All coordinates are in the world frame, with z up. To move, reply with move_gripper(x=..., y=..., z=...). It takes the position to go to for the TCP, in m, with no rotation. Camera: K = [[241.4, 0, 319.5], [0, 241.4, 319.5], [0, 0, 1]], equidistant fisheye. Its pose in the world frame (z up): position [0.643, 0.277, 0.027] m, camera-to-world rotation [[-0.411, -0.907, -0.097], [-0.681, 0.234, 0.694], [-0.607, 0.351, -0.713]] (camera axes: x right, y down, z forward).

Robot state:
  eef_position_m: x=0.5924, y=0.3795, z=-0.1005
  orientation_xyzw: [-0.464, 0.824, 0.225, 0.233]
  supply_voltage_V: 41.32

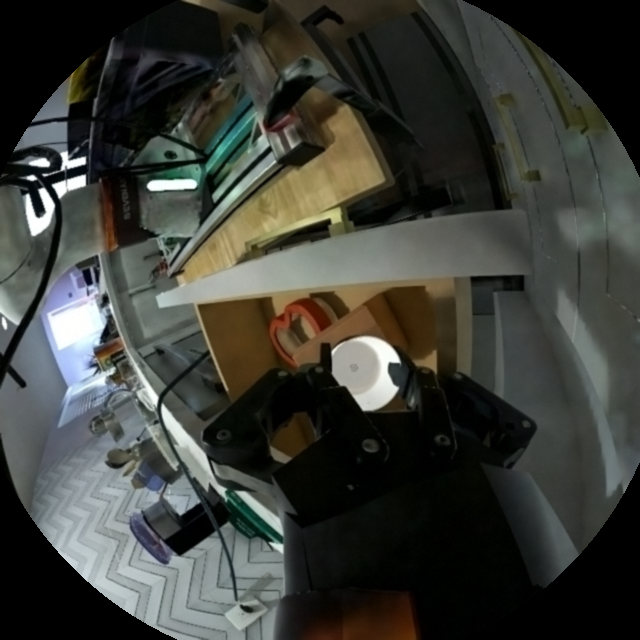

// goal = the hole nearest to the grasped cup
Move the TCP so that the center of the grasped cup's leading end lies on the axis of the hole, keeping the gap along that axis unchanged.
move_gripper(x=0.5919, y=0.3768, z=-0.1029)
